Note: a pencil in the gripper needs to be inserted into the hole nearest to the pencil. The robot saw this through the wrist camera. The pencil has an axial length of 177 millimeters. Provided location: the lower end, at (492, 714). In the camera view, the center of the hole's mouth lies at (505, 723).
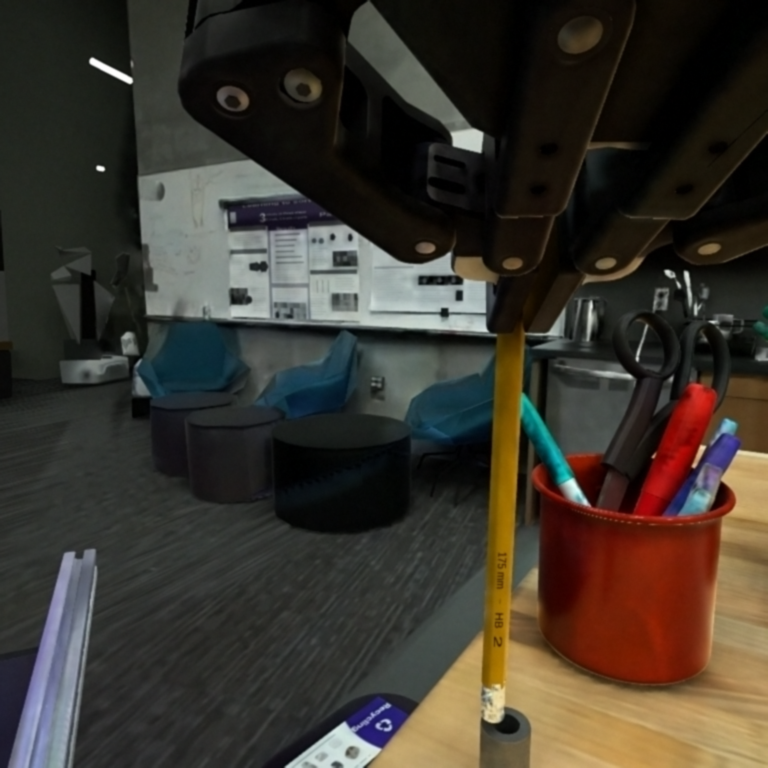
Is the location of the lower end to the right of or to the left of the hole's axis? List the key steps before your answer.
Lower end at (492, 714), hole at (505, 723)
Gap along the axis ≈ 4.0 mm
Pushed straight in, it lands at (492, 725)
Its miss has a component of 13.5 px left
Scale that way ≈ 3.11 px/mm
Offset = 13.5 / 3.11 = 4.3 mm
Answer: left

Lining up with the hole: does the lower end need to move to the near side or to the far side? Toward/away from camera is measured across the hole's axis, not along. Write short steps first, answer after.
Lower end at (492, 714), hole at (505, 723)
Gap along the axis ≈ 4.0 mm
Pushed straight in, it lands at (492, 725)
Its miss has a component of 3.5 px to the near side
Scale that way ≈ 2.18 px/mm
Offset = 3.5 / 2.18 = 1.6 mm
Answer: far side

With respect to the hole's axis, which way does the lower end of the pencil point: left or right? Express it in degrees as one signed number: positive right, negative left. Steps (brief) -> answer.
Lower end at (492, 714)
50 mm back along its center line: (499, 575)
If it were straight, that would be at (496, 573)
The difference has a component of 2.6 px right
At about 3.26 px/mm, that's 2.6 / 3.26 = 0.8 mm
Its top leans asin(0.8 / 50) = 1° that way, so its lower end points left
Answer: -1

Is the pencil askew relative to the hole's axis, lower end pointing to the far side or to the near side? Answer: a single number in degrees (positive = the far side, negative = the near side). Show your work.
Lower end at (492, 714)
50 mm back along its center line: (499, 575)
If it were straight, that would be at (496, 573)
The difference has a component of 1.8 px to the near side
At about 1.53 px/mm, that's 1.8 / 1.53 = 1.2 mm
Its top leans asin(1.2 / 50) = 1° that way, so its lower end points to the far side
Answer: 1

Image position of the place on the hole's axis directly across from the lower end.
(506, 712)
